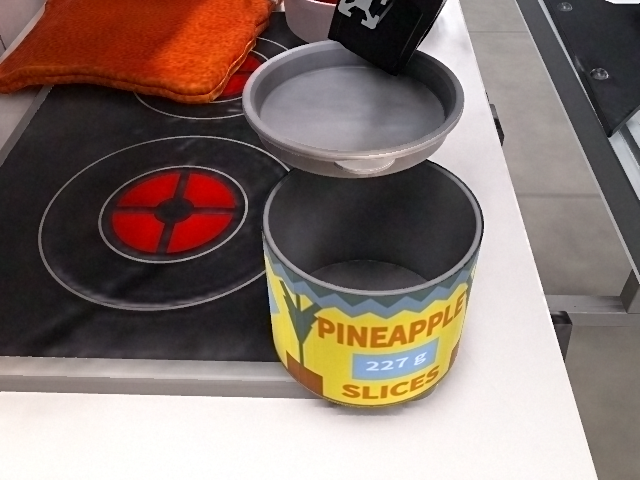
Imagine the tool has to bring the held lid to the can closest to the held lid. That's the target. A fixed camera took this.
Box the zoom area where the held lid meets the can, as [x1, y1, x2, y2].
[200, 10, 590, 400]
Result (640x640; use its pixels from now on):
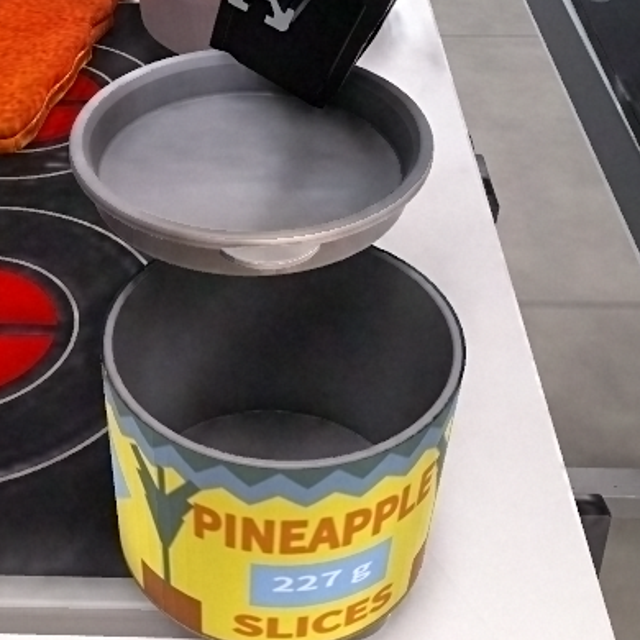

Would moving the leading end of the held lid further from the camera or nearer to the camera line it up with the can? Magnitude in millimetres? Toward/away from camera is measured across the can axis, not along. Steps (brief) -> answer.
Bottom at (249, 178), can at (281, 333)
Gap along the axis ≈ 13.3 mm
Pushed straight in, it lands at (248, 237)
Its miss has a component of 94.4 px further from the camera
Scale that way ≈ 3.41 px/mm
Offset = 94.4 / 3.41 = 27.7 mm
Answer: nearer, 27.7 mm

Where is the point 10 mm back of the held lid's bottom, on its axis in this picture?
(250, 130)

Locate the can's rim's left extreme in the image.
(112, 327)

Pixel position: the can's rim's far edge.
(282, 232)

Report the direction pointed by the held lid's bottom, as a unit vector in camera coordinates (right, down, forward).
[0.02, 0.72, 0.69]
